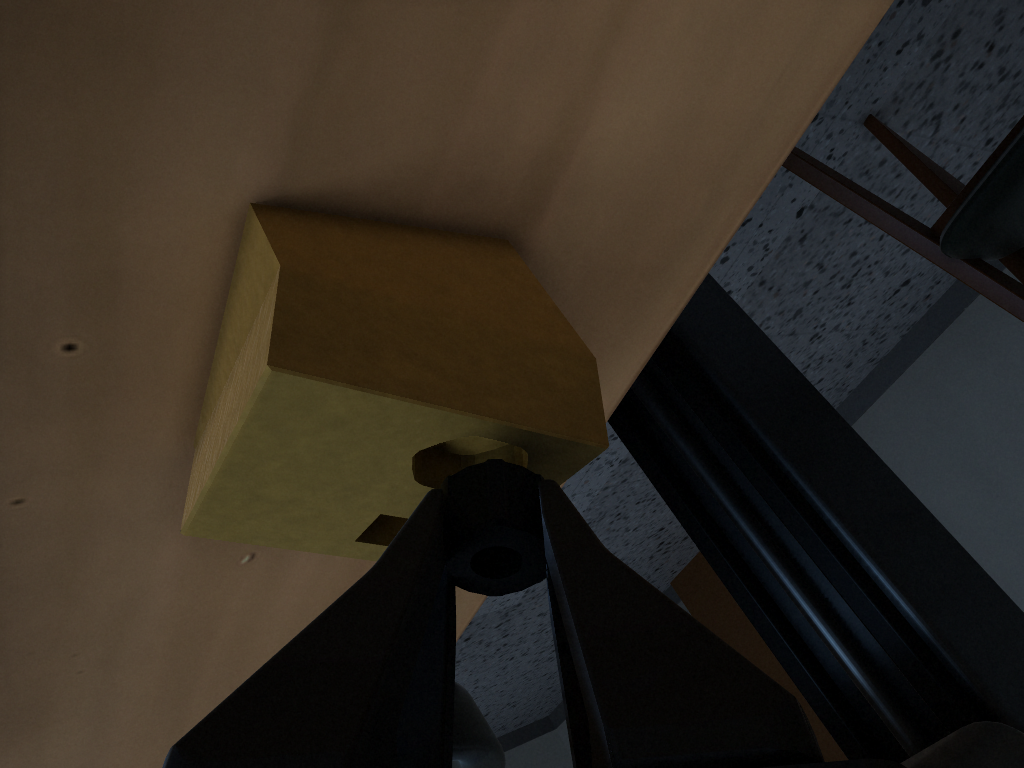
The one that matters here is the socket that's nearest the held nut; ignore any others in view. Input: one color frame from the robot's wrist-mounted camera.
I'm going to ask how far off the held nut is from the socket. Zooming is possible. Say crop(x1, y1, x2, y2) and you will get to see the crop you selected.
crop(340, 360, 620, 640)
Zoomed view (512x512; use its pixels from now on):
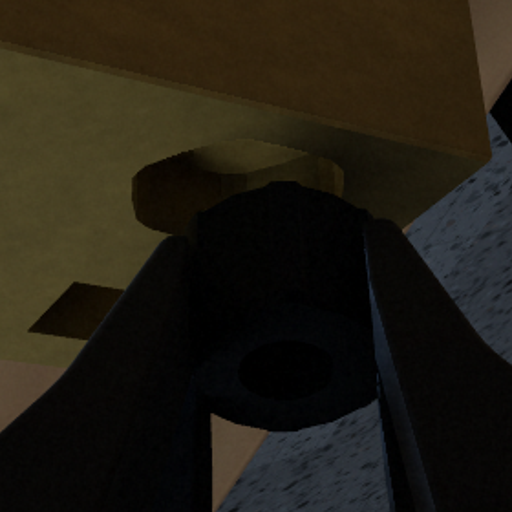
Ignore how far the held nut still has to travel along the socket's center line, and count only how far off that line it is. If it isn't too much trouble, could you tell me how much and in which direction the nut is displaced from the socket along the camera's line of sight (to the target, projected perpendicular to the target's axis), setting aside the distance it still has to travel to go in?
3.4 mm toward the camera
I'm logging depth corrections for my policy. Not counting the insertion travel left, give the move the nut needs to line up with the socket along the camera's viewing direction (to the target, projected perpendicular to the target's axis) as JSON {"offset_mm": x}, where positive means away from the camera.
{"offset_mm": 3.4}
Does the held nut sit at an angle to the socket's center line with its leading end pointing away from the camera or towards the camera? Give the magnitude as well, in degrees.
Away, 16°
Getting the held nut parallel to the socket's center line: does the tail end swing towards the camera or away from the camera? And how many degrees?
Away, 16°
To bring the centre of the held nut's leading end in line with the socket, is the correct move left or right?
Left
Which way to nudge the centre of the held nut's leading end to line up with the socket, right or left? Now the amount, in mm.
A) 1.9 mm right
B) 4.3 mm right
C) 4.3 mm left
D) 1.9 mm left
C
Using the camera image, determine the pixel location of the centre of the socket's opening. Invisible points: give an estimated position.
[237, 195]
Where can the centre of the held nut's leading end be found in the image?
[280, 246]
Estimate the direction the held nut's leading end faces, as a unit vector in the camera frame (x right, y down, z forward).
[-0.05, -0.65, 0.76]
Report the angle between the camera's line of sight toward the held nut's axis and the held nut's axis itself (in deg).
49°
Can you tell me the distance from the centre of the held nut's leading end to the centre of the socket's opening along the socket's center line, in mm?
8.0 mm
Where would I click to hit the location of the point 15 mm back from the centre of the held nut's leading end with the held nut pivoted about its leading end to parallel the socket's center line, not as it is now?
[288, 384]
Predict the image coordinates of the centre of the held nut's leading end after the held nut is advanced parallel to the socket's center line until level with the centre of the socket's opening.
[277, 179]
